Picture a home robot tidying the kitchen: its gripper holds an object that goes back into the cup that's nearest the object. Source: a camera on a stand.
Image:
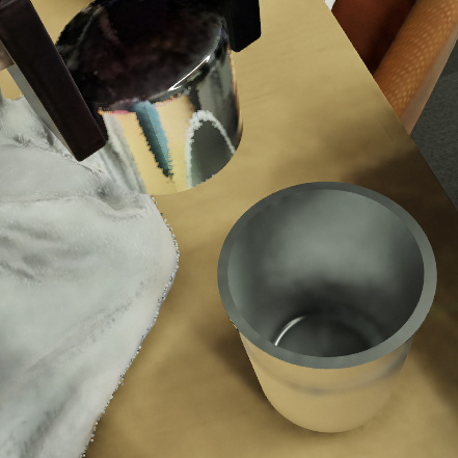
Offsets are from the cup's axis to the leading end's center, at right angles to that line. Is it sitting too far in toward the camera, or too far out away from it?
Too far out away from it
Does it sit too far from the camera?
Yes.
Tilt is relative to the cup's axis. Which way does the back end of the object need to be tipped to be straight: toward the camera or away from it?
The back end needs to be tipped away from the camera.
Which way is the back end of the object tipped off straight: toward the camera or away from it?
The back end is tipped toward the camera.
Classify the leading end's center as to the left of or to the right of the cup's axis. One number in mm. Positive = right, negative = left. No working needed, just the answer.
-31.6
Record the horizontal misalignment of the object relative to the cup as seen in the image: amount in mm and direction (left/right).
31.6 mm left
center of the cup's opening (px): [321, 266]
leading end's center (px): [168, 134]
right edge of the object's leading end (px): [242, 118]
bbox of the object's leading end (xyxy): [96, 80, 243, 196]
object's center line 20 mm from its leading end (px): [148, 73]
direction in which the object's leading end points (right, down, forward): [0.17, 0.49, 0.85]
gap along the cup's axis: 35.2 mm
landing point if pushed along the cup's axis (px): [197, 214]
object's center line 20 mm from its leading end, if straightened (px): [146, 71]
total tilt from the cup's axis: 3°
